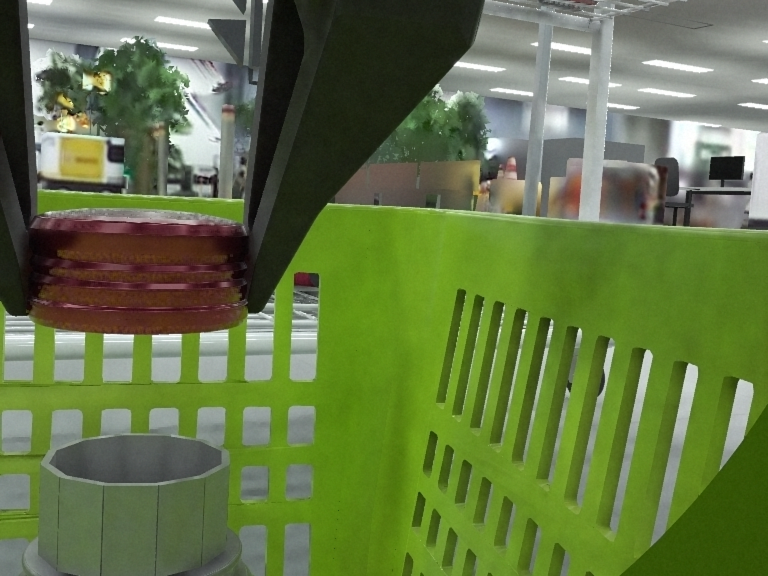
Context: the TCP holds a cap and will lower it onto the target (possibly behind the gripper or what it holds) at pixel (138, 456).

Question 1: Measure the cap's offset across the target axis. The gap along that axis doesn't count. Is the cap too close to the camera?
No.

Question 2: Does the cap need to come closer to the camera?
Yes.

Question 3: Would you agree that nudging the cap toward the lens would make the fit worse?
No

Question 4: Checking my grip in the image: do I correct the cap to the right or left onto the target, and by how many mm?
Right, 0.6 mm

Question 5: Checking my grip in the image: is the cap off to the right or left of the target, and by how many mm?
Left, 0.6 mm
